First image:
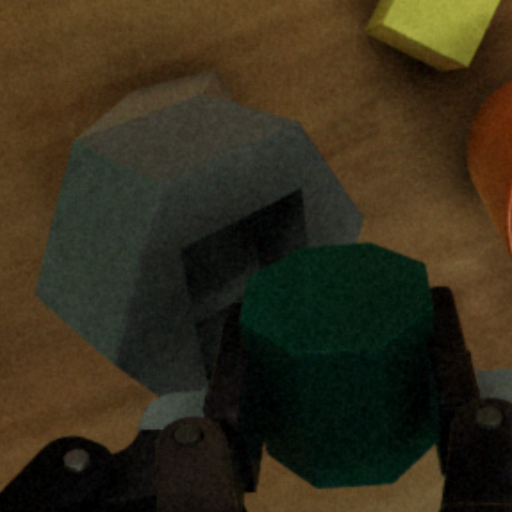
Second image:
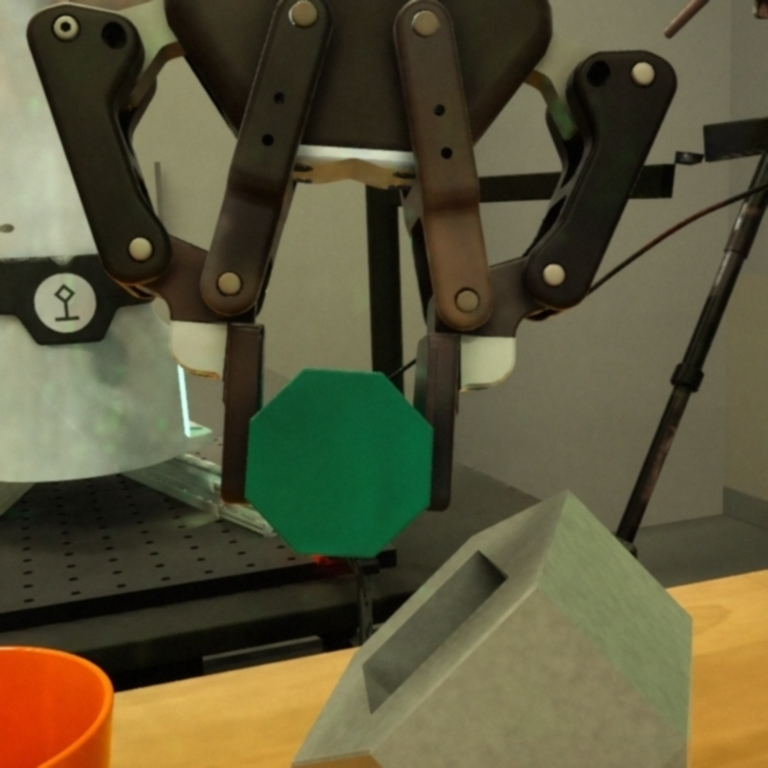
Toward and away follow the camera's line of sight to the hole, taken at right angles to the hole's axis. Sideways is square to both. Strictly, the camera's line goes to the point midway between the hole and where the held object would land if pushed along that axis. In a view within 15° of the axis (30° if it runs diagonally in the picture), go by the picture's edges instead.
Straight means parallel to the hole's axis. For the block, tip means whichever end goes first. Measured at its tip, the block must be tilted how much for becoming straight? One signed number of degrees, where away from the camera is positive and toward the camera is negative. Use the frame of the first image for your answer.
-2°
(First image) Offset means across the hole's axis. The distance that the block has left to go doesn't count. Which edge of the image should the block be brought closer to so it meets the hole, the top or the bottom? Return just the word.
top
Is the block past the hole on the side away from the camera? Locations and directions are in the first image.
No
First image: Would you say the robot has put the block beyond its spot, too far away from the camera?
No
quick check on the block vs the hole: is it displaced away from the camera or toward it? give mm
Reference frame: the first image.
toward the camera, 8 mm
